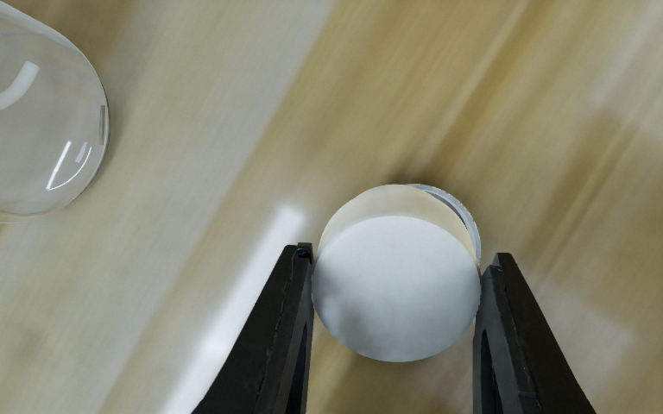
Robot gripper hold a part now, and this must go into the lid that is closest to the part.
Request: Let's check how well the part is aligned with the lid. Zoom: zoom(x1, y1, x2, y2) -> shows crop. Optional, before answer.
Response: zoom(270, 80, 540, 350)
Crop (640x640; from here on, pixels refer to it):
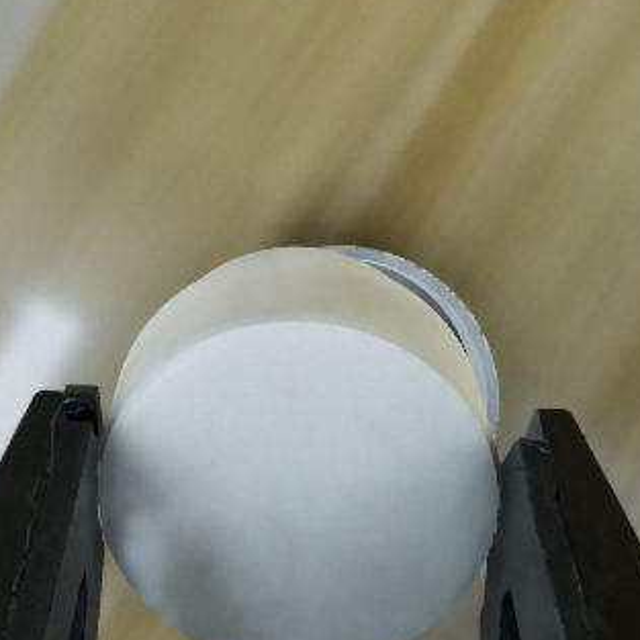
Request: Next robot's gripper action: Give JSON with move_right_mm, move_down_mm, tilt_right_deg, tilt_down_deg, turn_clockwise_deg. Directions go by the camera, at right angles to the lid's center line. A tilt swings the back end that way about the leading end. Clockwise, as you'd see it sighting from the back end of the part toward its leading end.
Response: {"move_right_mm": 5.1, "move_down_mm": 2.9, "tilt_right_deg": 1, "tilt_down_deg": -20, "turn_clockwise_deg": 0}
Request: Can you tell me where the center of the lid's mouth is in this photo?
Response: [340, 401]
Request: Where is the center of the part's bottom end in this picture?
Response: [294, 383]
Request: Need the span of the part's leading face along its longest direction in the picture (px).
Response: 290 px
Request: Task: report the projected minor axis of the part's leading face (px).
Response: 260 px
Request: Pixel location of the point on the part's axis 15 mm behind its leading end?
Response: [294, 455]
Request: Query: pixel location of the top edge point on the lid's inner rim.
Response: [340, 257]
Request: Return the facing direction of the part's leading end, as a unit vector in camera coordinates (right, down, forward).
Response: [0.11, -0.37, 0.92]
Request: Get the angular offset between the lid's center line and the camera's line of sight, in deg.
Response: 6.9 deg
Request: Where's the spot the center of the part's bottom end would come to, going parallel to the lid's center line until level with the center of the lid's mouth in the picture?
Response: [292, 374]
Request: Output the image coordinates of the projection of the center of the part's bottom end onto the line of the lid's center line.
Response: [346, 412]
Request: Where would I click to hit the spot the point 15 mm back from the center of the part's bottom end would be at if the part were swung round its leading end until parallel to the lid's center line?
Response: [298, 398]
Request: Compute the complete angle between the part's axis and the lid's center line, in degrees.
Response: 20.2 deg
